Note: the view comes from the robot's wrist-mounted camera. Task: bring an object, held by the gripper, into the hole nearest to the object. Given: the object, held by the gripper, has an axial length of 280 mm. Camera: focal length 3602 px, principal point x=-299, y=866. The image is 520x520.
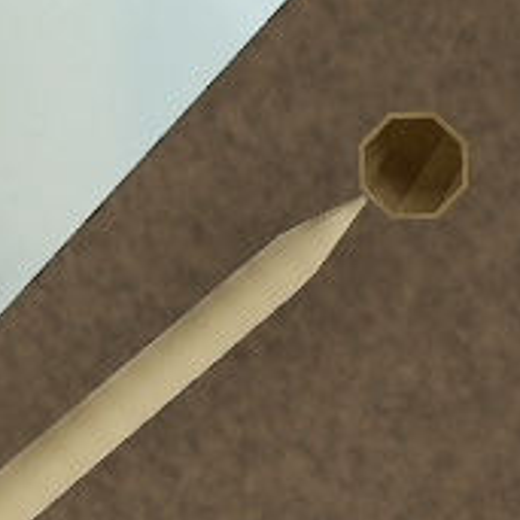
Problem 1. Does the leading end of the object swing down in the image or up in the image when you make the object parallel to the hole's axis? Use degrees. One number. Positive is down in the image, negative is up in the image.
11

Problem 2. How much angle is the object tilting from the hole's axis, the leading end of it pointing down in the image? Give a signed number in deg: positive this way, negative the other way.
-11

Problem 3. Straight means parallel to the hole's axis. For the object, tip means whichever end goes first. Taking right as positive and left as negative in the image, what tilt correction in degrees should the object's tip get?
-17°

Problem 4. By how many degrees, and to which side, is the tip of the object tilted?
17° to the right

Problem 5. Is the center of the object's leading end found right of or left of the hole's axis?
Left

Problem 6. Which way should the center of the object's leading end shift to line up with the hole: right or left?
Right

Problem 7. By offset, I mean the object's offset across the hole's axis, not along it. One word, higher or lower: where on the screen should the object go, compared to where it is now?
lower

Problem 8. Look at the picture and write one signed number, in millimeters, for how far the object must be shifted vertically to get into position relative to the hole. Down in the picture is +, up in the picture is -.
+0.8 mm
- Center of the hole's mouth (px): x=413, y=165
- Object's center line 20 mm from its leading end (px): x=242, y=301
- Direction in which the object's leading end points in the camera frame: [0.58, -0.51, 0.63]
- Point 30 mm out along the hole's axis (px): x=352, y=258
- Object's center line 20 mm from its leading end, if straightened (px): x=319, y=264
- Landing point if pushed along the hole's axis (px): x=393, y=154
